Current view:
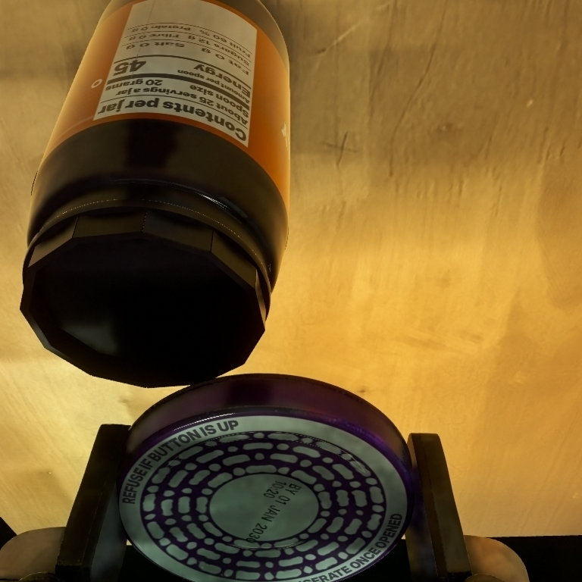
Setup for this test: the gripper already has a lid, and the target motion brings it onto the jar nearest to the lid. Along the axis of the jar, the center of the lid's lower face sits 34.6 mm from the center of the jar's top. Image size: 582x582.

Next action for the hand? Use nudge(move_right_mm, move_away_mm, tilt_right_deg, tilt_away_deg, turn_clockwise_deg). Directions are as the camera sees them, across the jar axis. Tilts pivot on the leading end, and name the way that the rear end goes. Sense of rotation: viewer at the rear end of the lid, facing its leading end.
nudge(-32.2, -10.1, 1, 11, 0)
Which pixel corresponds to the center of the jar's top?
[144, 320]
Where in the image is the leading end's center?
[265, 478]
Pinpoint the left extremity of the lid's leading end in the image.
[116, 465]
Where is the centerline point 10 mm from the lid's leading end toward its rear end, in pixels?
[263, 516]
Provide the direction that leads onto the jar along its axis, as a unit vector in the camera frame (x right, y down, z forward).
[0.00, -0.74, 0.67]
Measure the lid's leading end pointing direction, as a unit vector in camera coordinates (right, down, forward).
[-0.01, -0.59, 0.81]
